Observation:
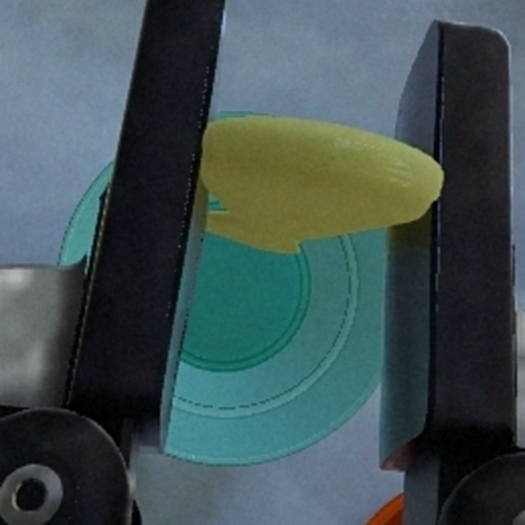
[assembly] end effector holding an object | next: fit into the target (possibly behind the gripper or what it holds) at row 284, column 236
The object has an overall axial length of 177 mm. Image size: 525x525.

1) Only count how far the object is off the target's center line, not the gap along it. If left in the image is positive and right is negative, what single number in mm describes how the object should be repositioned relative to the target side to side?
+8.6 mm

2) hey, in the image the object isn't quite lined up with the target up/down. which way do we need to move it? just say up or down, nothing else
down
